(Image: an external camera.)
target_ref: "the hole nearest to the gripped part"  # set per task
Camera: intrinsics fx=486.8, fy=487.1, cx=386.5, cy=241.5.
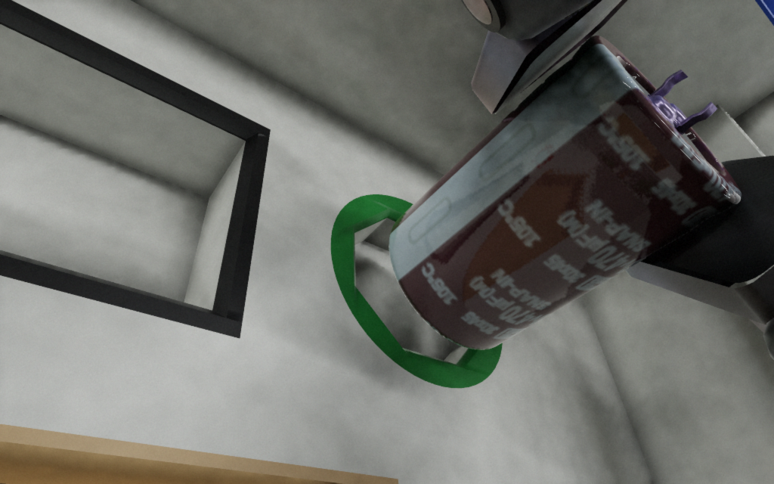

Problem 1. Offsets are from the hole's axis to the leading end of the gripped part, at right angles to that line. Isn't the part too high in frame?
No
